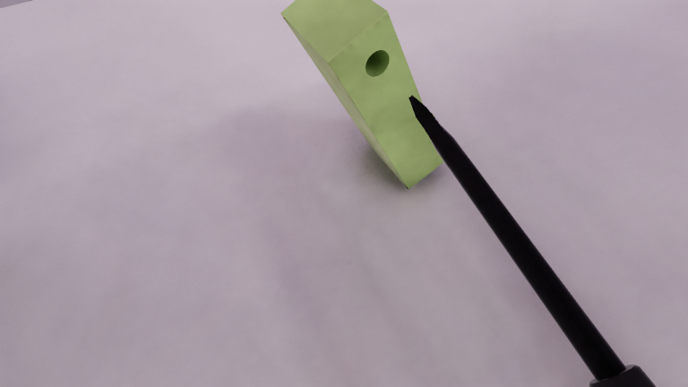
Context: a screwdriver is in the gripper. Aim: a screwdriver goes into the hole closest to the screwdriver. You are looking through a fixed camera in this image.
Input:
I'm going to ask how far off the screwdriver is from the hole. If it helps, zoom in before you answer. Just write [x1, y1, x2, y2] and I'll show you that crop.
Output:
[340, 20, 500, 180]
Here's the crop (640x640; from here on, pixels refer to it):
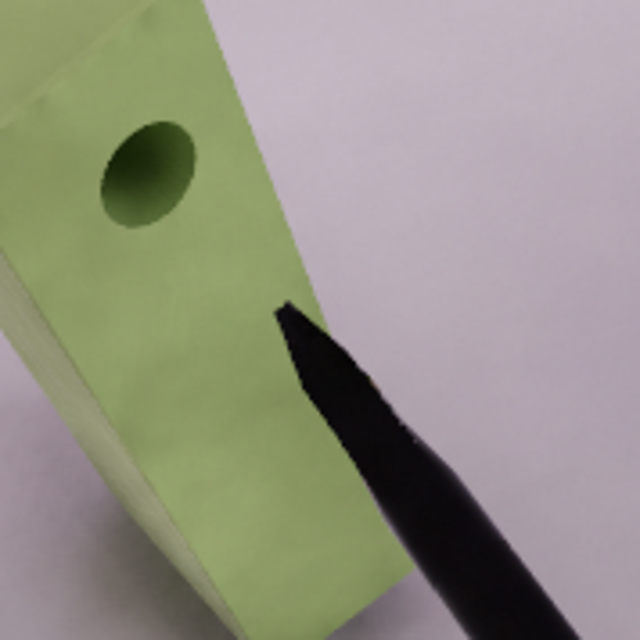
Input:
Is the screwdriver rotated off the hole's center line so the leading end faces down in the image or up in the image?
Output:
up
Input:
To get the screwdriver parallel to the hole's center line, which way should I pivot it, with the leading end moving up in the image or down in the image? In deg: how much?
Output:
9° down
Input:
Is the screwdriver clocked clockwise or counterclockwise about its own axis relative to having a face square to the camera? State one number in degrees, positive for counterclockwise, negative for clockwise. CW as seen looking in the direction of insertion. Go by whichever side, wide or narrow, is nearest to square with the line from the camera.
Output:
4
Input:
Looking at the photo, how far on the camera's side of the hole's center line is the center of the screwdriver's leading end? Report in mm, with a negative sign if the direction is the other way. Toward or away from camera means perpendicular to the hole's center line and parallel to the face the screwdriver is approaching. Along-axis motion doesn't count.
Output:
-4
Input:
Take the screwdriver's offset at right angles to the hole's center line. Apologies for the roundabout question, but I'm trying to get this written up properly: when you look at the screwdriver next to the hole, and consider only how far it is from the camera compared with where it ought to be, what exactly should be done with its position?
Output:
Move it closer to the camera
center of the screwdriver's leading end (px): [284, 310]
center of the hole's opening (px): [149, 176]
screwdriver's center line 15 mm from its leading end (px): [407, 480]
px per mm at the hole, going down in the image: 16.3
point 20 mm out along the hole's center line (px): [332, 335]
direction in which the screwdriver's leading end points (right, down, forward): [-0.36, -0.78, 0.51]
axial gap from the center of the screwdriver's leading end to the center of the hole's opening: 13 mm
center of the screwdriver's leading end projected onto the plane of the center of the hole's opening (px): [176, 215]
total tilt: 9°
